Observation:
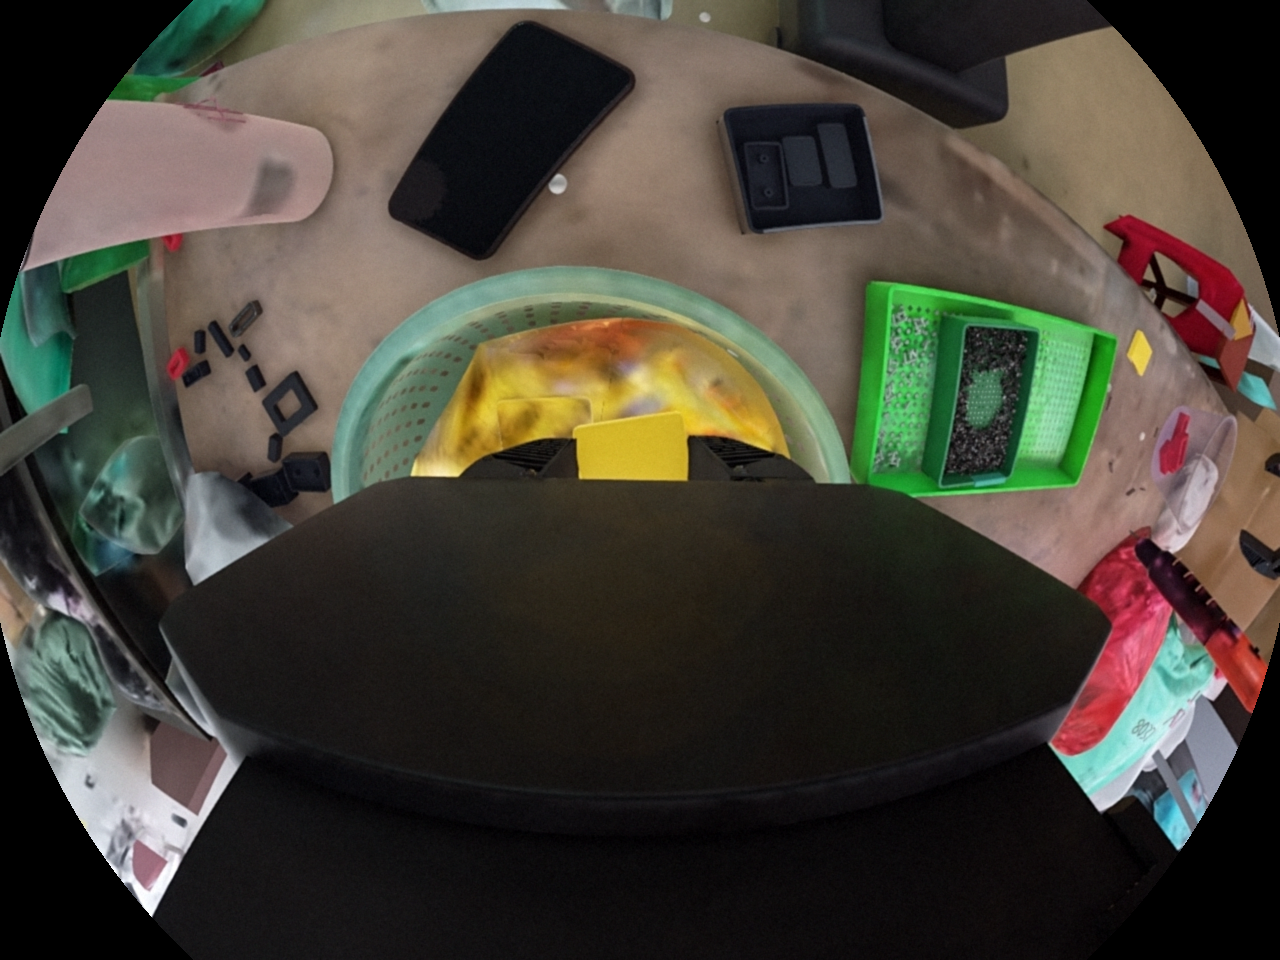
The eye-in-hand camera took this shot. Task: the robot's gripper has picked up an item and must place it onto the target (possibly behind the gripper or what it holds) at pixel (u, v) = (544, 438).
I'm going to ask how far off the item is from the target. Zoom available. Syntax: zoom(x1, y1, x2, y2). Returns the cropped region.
zoom(330, 250, 840, 760)
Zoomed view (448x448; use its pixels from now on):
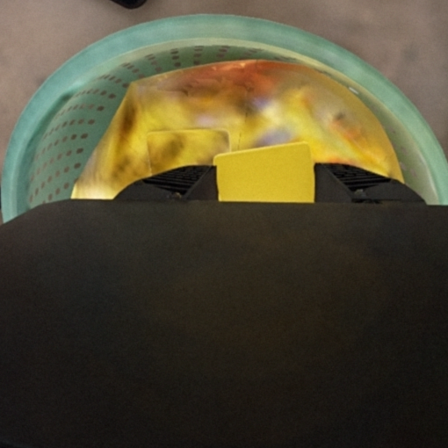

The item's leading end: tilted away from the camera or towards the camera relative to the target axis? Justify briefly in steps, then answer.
If it were straight, the item would be seen about 26° from end-on
It's seen about 12° from end-on
Its rear end leans 26 - 12 = 14° towards the camera, so its leading end points away from the camera
Answer: away

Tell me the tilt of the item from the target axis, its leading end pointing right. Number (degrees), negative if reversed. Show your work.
Leading end at (266, 184)
10 mm back along its center line: (266, 189)
If it were straight, that would be at (266, 195)
The difference has a component of 1.7 px left
At about 2.47 px/mm, that's 1.7 / 2.47 = 0.7 mm
Its rear end leans asin(0.7 / 10) = 4° that way, so its leading end points right
Answer: 4

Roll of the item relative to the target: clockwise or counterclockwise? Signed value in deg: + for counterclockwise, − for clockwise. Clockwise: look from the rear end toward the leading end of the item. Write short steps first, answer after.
Across its leading end, its midline runs from (220, 191) to (313, 177)
Matched to the target, that would run from (220, 185) to (313, 183)
So it's rolled about 7° counterclockwise
Answer: 7

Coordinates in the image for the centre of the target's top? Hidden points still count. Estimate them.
(188, 165)

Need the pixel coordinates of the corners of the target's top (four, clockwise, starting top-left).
(144, 136), (228, 132), (232, 194), (153, 196)

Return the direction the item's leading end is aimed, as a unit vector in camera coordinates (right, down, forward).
[0.00, -0.25, 0.97]

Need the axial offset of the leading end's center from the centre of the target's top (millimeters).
19.1 mm

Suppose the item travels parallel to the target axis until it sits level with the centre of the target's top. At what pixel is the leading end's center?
(267, 166)
